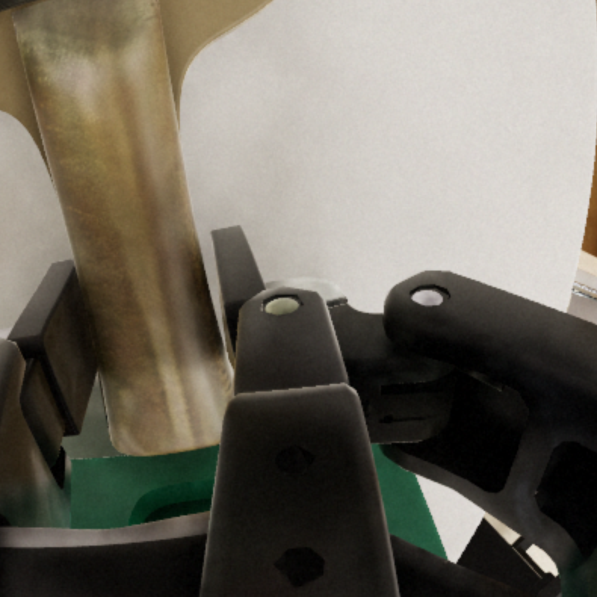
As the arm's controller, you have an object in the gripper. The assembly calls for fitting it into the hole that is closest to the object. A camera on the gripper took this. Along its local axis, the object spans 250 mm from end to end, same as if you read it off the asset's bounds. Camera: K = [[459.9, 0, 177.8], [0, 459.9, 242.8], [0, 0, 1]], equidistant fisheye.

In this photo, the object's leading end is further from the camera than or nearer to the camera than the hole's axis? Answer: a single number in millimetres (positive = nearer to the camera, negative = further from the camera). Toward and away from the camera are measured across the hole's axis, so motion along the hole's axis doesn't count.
-20.0

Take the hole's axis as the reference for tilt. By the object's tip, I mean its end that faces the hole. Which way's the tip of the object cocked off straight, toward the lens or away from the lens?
Toward

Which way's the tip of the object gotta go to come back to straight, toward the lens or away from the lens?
Away

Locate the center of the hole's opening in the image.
[199, 522]

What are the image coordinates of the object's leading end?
[177, 429]

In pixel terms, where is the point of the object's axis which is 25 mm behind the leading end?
[156, 338]

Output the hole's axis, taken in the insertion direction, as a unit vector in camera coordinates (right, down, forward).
[0.14, 0.84, 0.53]

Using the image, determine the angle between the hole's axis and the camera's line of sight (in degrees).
23 deg

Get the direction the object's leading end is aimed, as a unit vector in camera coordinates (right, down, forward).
[0.18, 0.96, 0.22]

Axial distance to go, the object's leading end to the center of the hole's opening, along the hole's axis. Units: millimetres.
12.9 mm

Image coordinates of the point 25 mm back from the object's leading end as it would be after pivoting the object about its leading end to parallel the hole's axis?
[159, 360]

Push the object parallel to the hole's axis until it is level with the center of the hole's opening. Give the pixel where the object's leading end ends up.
[184, 456]
